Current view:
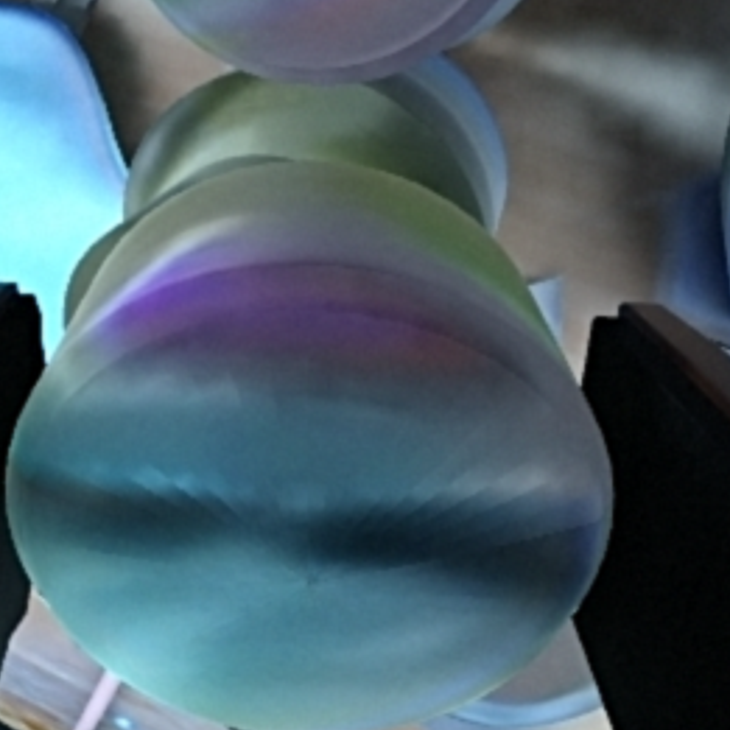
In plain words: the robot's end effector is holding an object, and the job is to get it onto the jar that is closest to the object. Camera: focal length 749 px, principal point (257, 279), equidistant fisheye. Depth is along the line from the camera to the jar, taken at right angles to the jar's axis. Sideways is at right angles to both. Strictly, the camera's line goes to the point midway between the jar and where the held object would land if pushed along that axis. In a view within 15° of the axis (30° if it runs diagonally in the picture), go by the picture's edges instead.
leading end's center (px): (311, 407)
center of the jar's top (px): (210, 371)
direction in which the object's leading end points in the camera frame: [0.08, -0.41, 0.91]
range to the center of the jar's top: 8.4 cm
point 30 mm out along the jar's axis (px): (71, 557)
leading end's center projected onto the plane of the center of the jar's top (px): (330, 368)
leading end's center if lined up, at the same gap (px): (183, 408)
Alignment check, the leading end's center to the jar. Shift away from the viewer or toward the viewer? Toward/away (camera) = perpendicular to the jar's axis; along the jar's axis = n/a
away
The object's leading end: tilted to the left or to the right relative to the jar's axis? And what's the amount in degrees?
13 degrees left
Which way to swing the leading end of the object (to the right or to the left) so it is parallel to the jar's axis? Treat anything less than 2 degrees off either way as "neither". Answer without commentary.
right
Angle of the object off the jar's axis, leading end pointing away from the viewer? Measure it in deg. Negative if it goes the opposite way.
9
